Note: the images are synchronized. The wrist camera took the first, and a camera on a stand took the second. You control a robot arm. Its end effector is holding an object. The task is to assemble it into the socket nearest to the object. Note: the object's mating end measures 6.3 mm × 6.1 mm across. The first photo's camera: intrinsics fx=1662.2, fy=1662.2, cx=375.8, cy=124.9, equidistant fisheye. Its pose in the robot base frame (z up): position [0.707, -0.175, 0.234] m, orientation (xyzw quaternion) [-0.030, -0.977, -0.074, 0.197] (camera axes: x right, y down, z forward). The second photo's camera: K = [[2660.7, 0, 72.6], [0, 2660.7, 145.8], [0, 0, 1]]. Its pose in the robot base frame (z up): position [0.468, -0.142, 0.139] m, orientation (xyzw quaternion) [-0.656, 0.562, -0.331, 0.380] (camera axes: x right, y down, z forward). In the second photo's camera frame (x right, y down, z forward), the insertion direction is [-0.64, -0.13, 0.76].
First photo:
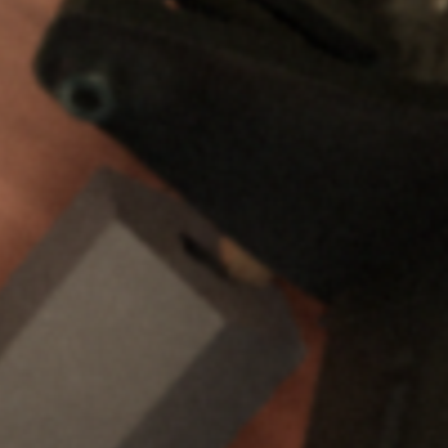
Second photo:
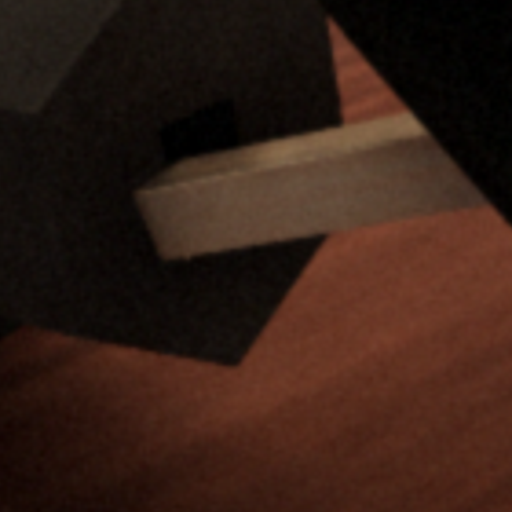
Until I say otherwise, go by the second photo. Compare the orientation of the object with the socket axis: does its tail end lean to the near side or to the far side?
near side

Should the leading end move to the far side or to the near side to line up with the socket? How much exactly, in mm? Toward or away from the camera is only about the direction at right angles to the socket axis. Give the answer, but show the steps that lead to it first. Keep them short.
The second photo: leading end at (167, 211), socket at (204, 158)
The first photo: leading end at (239, 266), socket at (205, 257)
Let g be the gap along the axis, d the offset away from the second photo's camera, and s the offset downward in the second photo
s ≈ 4.6 mm
In the second photo it looks -2.0 mm out along the axis: 0.69 g + 0.72 d - 0.01 s = -2.0
In the first photo it looks 4.2 mm across the axis (right is positive): -0.99 d + 0.11 s = 4.2
Solving: g = 1.1 mm, d = -3.7 mm
Answer: far side, 3.7 mm

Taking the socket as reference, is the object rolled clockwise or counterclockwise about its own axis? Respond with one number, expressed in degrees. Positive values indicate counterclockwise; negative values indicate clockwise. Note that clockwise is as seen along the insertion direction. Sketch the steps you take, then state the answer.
Across its leading end, its midline runs from (151, 177) to (183, 245)
Matched to the socket, that would run from (154, 175) to (180, 246)
So it's rolled about 5° counterclockwise
Answer: 5

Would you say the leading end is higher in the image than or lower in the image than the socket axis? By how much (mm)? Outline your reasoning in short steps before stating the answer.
Leading end at (167, 211), socket at (204, 158)
Gap along the axis ≈ 1.1 mm
Pushed straight in, it lands at (158, 209)
Its miss has a component of 59.3 px toward the bottom of the picture
Scale that way ≈ 12.87 px/mm
Offset = 59.3 / 12.87 = 4.6 mm
Answer: lower, 4.6 mm
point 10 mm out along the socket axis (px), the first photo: (254, 199)
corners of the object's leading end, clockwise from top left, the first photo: (219, 241), (257, 261), (260, 291), (221, 271)
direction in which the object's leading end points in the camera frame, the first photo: [-0.63, 0.67, 0.40]
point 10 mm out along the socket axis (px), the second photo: (294, 175)
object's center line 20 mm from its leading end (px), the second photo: (351, 172)
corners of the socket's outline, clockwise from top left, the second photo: (159, 128), (231, 96), (246, 186), (175, 220)
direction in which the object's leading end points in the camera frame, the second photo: [-0.63, 0.16, 0.76]
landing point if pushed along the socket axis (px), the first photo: (234, 272)
